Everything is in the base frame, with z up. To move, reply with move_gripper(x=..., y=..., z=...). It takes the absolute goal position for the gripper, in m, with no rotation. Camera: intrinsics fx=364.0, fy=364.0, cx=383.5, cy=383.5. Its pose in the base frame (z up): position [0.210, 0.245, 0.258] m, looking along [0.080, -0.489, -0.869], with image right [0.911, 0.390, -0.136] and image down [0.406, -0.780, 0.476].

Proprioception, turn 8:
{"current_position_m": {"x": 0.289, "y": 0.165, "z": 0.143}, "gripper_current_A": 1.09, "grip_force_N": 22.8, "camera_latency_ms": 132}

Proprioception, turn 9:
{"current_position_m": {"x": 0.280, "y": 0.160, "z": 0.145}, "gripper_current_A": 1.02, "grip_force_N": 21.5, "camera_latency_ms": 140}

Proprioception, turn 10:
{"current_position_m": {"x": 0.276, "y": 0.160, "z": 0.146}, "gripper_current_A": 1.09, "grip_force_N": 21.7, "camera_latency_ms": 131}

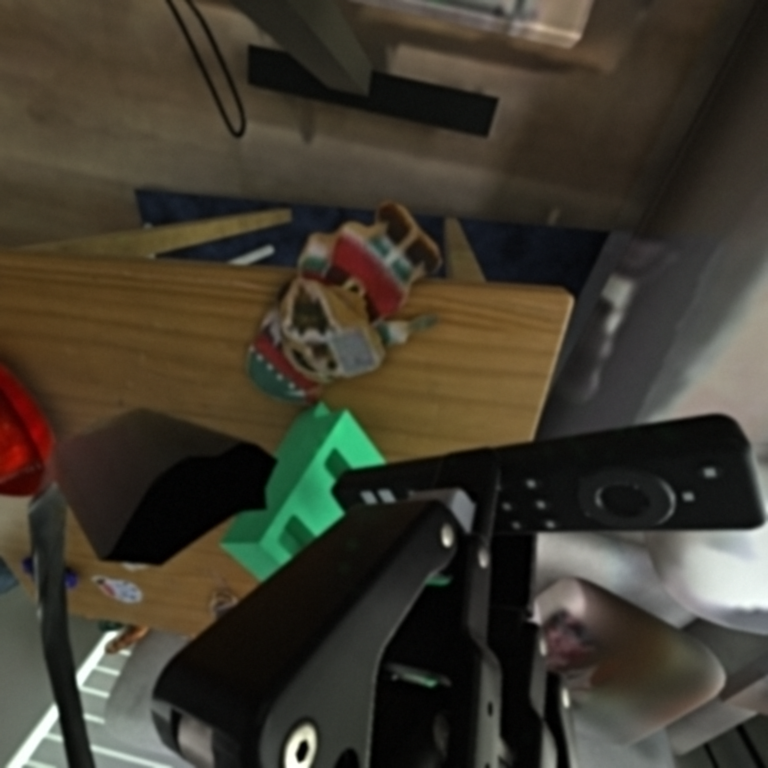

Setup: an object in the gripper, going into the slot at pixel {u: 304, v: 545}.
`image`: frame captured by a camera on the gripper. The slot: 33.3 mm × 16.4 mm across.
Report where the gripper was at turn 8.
{"x": 0.289, "y": 0.165, "z": 0.143}
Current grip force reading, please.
21.7 N
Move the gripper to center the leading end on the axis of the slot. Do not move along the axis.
move_gripper(x=0.280, y=0.151, z=0.164)
